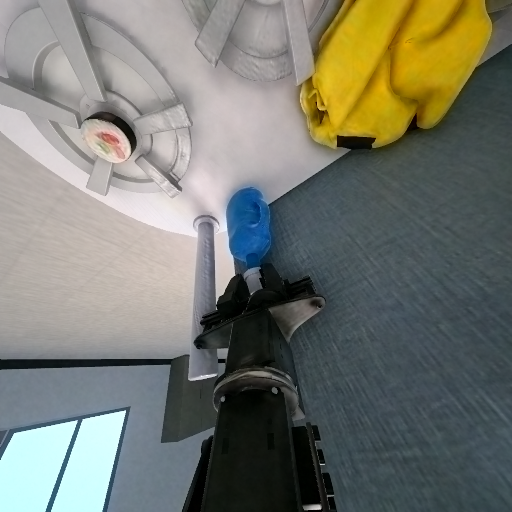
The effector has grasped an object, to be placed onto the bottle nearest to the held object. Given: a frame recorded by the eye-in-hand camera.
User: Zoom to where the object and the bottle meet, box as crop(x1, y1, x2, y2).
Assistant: crop(200, 220, 300, 320)
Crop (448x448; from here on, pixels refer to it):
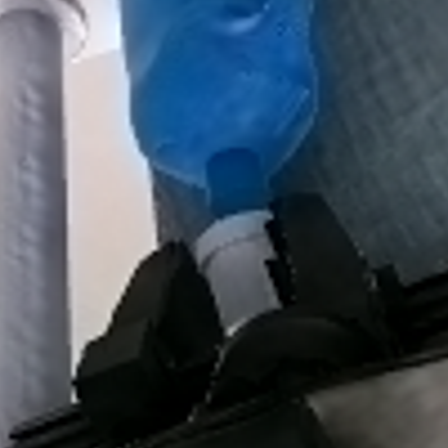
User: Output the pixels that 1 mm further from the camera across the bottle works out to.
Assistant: 2.3
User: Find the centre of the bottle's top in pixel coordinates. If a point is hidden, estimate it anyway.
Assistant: (240, 205)
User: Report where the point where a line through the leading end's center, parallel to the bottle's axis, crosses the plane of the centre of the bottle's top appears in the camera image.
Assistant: (242, 211)
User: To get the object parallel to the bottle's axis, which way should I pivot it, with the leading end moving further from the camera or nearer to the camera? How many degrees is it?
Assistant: 3° further
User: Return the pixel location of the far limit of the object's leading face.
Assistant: (251, 261)
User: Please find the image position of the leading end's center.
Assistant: (247, 238)
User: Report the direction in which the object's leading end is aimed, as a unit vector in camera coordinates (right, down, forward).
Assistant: [-0.22, -0.80, 0.56]
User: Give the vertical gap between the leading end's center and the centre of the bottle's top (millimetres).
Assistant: 8.0
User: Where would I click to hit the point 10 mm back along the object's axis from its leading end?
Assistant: (256, 274)
